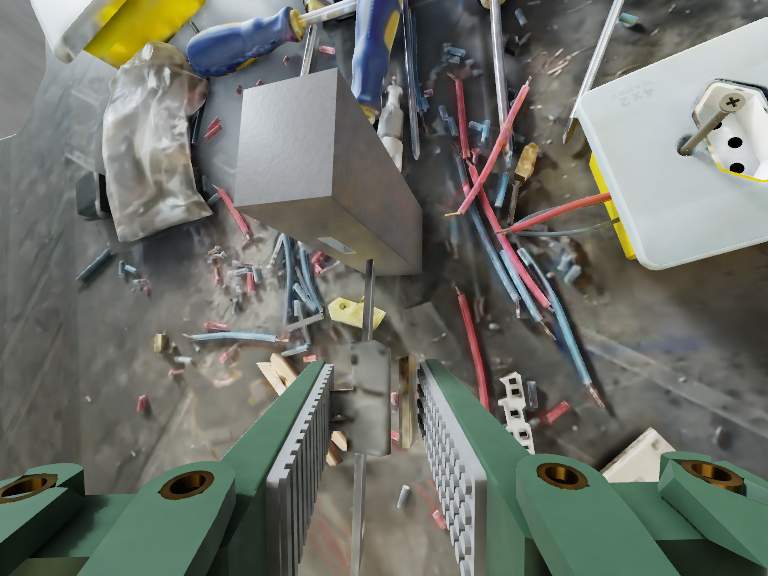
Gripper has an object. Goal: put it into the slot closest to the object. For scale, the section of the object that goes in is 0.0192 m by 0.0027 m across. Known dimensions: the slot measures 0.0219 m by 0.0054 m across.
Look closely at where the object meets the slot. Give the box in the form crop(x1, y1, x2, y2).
crop(230, 170, 490, 430)
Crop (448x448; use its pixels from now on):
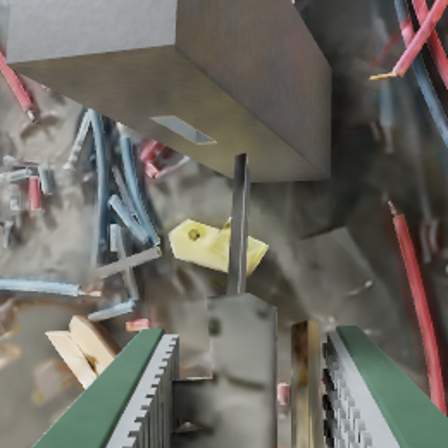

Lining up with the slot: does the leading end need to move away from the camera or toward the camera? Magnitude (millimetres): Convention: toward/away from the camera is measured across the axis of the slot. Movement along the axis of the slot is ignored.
away, 4.4 mm

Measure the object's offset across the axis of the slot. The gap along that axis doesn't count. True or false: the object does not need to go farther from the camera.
False

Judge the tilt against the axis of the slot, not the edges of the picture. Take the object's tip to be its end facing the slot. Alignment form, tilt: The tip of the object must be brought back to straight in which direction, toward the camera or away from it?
The tip must be brought back 7° toward the camera.

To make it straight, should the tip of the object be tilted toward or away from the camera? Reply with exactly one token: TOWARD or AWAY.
TOWARD

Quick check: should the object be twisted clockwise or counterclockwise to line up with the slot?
counterclockwise

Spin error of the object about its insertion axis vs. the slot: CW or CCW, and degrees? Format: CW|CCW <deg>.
CW 16

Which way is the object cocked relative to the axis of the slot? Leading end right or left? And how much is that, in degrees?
0 degrees
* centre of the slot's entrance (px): (186, 131)
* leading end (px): (243, 166)
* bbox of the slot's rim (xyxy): [153, 117, 213, 142]
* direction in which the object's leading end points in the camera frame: [0.02, -0.97, 0.26]
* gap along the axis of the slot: 8.8 mm
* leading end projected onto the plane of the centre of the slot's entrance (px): (244, 129)
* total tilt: 7 degrees
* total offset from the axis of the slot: 14.1 mm
